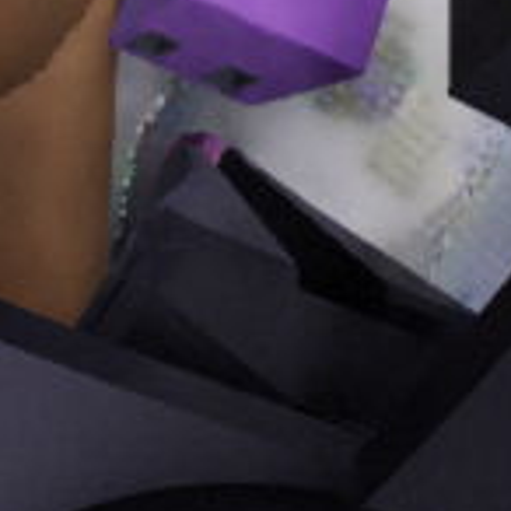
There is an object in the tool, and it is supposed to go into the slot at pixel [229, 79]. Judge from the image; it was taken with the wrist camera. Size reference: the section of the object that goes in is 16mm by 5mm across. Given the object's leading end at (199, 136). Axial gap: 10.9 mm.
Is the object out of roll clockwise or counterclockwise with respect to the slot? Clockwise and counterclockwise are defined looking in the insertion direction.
Clockwise

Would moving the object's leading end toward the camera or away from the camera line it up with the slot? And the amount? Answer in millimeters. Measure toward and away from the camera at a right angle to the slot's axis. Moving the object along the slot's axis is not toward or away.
Hard to tell from this view: probably between 11.0 mm toward and 2.0 mm away. A closer look or another angle would help.

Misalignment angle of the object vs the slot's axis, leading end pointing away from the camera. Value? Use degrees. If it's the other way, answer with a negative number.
0

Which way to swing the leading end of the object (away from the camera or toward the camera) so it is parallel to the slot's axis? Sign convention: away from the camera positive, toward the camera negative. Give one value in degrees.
0

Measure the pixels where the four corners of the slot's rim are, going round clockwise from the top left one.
(203, 78), (230, 67), (258, 80), (229, 90)

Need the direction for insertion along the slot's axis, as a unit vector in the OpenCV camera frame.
[0.36, -0.91, 0.21]

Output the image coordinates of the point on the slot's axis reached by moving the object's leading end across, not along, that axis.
(210, 132)

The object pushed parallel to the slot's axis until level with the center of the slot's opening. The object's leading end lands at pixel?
(218, 85)
